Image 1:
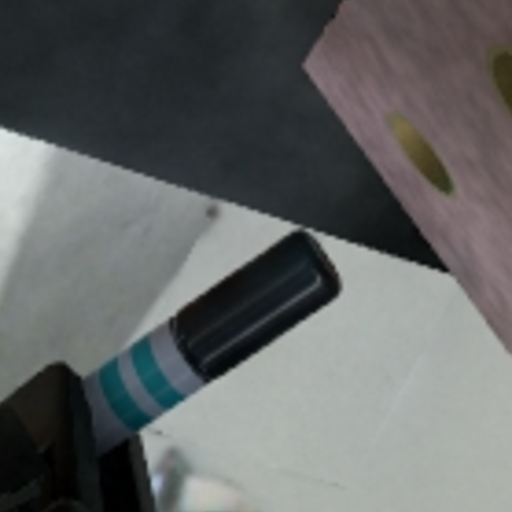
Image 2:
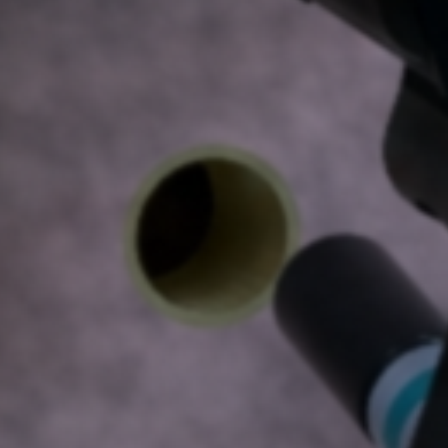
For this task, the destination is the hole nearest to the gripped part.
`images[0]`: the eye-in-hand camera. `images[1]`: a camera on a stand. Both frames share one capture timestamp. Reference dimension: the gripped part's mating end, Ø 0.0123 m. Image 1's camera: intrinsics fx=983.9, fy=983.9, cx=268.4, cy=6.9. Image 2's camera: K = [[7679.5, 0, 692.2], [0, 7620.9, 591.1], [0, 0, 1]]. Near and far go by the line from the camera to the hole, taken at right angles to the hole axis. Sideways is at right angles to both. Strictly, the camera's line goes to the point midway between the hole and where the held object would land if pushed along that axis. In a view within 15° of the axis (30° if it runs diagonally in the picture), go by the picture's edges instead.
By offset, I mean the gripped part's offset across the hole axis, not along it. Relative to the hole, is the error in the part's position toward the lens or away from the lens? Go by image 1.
Away from the lens
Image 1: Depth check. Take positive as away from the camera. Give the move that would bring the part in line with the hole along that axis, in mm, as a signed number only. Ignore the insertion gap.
-3.2
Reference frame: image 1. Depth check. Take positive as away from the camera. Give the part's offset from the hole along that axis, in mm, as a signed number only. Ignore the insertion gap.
+3.2
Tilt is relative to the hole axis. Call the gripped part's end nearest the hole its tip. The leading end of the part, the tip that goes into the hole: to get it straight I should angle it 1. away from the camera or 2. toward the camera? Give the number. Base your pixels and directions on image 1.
1
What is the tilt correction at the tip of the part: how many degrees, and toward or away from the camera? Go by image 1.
16° away from the camera
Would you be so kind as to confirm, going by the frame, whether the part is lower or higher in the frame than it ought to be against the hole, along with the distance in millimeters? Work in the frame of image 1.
Lower, 3.6 mm
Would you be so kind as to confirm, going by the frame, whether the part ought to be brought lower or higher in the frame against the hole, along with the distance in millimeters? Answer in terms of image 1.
Higher, 3.6 mm
